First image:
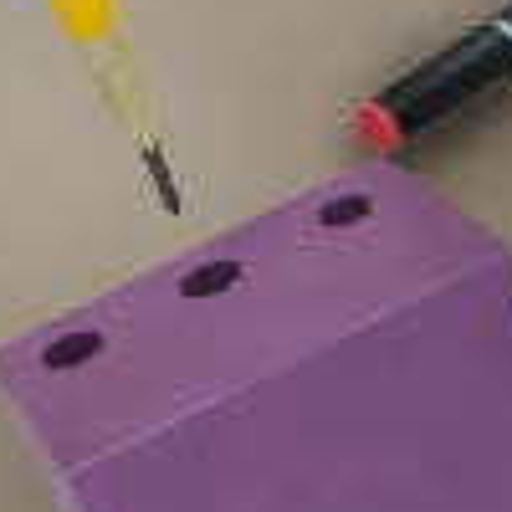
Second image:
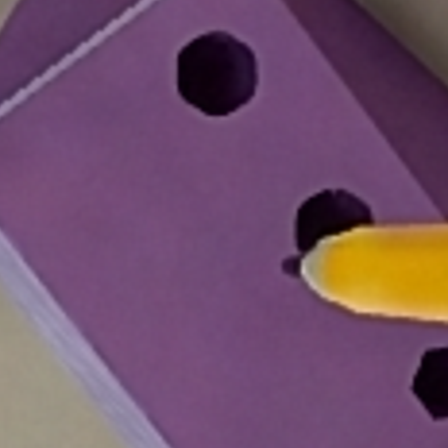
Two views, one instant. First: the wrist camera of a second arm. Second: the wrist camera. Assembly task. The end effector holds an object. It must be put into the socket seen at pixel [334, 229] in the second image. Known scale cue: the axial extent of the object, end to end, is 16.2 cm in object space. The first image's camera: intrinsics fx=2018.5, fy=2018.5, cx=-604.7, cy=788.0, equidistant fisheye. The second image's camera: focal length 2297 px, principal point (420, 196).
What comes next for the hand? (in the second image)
Shift the object 8.4 mm to the right and 3.6 mm toward the top of the picture. Then push it straight in.
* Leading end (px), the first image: (177, 213)
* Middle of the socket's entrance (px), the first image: (209, 279)
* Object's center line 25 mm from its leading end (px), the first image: (98, 33)
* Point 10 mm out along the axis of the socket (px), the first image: (181, 214)
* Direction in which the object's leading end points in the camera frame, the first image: [0.51, 0.73, 0.46]
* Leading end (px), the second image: (287, 266)
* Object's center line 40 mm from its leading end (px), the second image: (409, 271)
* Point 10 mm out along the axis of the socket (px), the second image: (358, 229)
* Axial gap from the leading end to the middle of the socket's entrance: 14.4 mm
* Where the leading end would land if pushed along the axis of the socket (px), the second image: (256, 264)
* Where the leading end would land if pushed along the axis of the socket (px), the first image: (218, 311)
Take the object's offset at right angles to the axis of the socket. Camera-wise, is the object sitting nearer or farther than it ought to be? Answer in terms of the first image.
nearer
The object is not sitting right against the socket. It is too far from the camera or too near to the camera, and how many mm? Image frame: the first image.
Too near to the camera, by 9.1 mm.
